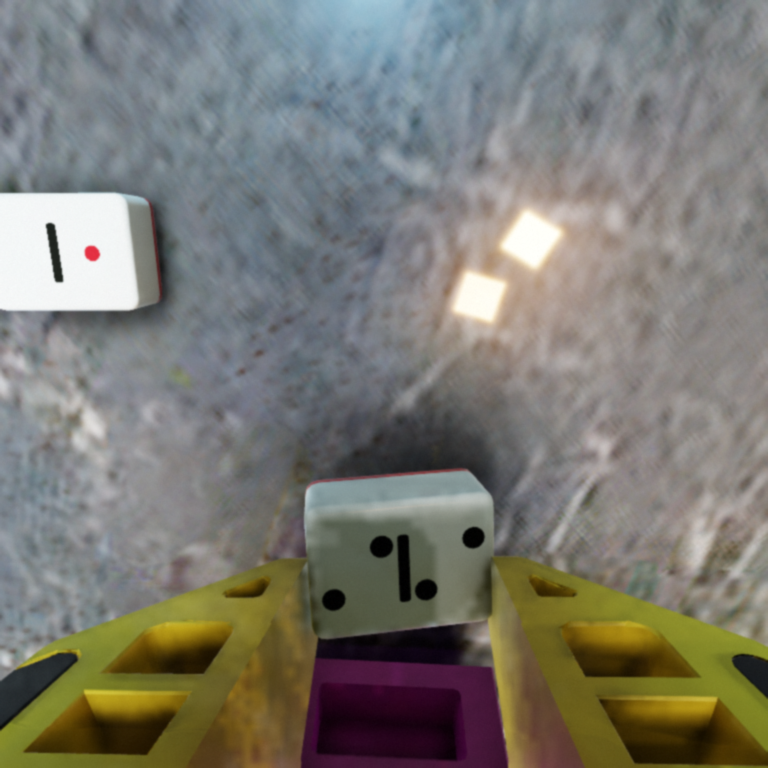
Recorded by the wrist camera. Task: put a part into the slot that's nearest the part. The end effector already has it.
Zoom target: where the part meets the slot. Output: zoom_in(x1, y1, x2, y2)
zoom_in(160, 338, 590, 768)
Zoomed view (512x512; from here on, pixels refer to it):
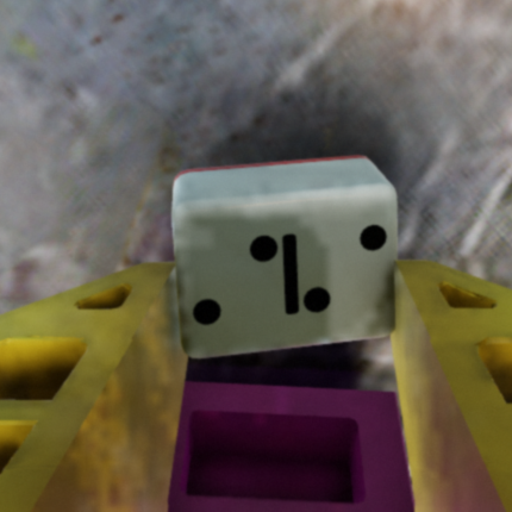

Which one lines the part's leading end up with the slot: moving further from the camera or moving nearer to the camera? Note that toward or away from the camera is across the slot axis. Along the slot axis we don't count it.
Further

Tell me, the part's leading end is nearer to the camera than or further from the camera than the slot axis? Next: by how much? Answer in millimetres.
Nearer, 1.8 mm

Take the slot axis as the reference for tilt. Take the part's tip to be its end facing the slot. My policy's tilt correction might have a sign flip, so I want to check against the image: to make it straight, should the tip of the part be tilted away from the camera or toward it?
The tip should be tilted away from the camera.

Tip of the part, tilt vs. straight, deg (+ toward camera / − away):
17°

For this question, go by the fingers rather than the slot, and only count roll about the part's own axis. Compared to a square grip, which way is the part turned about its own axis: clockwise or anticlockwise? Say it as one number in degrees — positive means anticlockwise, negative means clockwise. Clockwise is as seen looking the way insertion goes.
11

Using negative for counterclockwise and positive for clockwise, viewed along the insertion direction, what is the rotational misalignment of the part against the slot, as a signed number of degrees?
-8°

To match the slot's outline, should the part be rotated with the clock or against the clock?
with

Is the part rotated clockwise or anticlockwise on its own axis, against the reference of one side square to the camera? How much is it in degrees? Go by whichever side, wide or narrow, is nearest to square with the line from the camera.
Anticlockwise, 7°

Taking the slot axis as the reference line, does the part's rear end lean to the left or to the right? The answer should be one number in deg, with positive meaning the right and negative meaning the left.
-7

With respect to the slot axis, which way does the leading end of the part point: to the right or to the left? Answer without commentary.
Right
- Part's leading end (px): (285, 322)
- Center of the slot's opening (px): (273, 454)
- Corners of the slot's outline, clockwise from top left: (190, 409), (357, 418), (366, 503), (178, 494)
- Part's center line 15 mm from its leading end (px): (281, 222)
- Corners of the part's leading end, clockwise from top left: (183, 307), (371, 287), (399, 339), (183, 365)
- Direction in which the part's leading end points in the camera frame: [0.04, 0.98, 0.17]
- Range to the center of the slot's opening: 12.6 cm
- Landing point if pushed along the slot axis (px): (273, 465)
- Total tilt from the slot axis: 18°
